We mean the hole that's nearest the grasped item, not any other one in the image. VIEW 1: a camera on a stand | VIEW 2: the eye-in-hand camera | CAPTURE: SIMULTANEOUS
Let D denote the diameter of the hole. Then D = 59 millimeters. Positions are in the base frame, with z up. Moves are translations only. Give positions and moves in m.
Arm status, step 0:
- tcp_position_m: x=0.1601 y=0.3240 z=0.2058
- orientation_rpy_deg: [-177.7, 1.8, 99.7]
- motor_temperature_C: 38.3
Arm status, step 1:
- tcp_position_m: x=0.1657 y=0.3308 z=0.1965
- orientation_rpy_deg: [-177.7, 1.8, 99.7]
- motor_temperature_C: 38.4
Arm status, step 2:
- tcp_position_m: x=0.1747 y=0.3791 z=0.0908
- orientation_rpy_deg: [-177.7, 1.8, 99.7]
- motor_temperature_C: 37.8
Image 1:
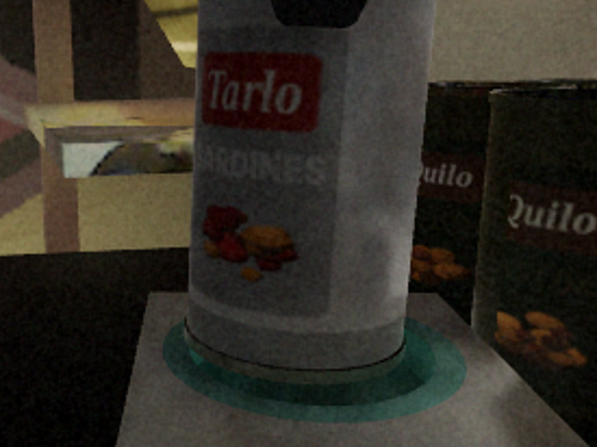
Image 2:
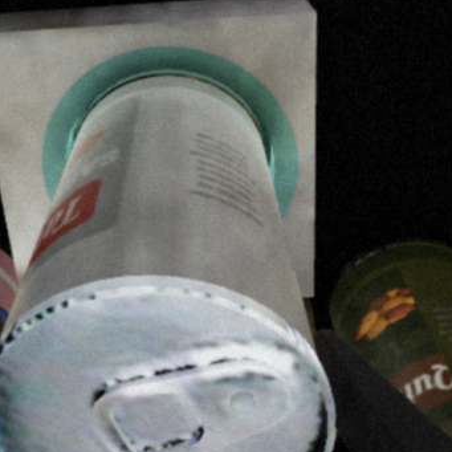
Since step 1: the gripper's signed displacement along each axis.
x=0.0090 y=0.0483 z=-0.1057
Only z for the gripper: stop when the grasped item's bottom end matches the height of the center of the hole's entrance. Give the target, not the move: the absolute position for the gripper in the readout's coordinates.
x=0.1747 y=0.3791 z=0.0883
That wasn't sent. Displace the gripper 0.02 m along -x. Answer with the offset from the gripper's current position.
x=-0.0200 y=0.0000 z=0.0000
